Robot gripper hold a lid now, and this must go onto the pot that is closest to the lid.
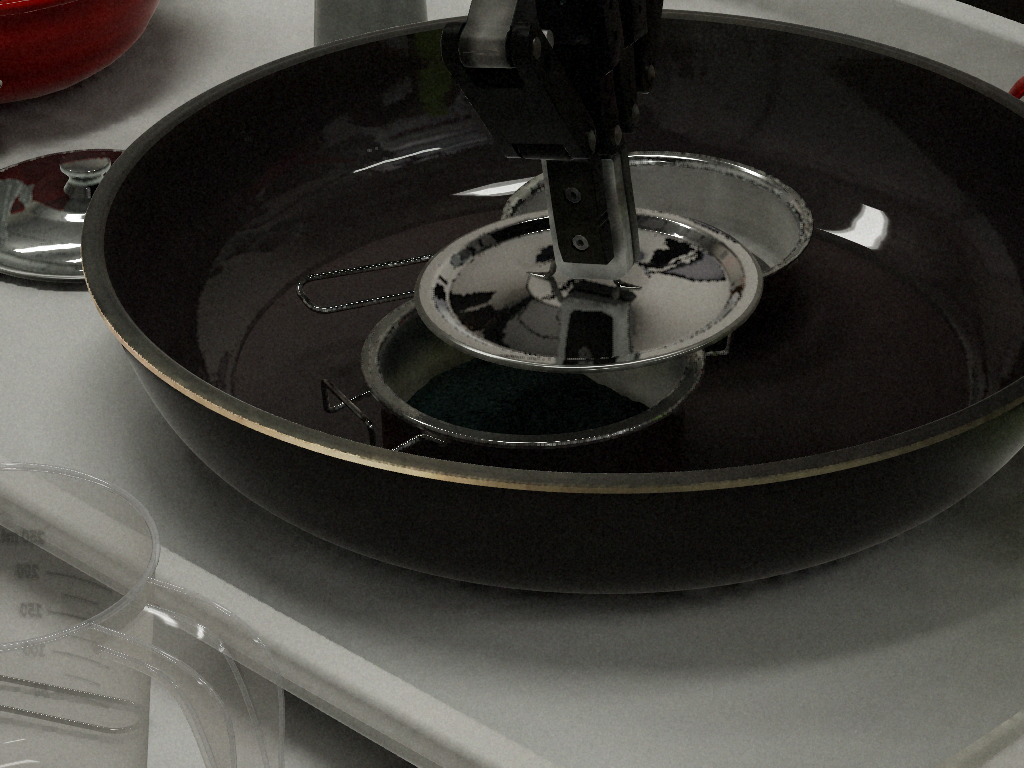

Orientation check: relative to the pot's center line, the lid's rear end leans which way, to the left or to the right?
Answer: left
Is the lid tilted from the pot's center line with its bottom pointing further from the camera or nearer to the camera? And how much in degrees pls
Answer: nearer, 1 degree
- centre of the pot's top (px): [532, 354]
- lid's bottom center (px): [588, 293]
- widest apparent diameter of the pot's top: 345 px
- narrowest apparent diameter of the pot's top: 169 px
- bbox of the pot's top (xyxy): [361, 272, 706, 442]
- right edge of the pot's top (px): [706, 354]
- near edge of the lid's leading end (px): [589, 377]
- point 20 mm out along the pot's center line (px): [532, 293]
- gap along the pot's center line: 20 mm
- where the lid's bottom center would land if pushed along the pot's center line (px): [588, 354]
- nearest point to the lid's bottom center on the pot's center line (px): [532, 293]
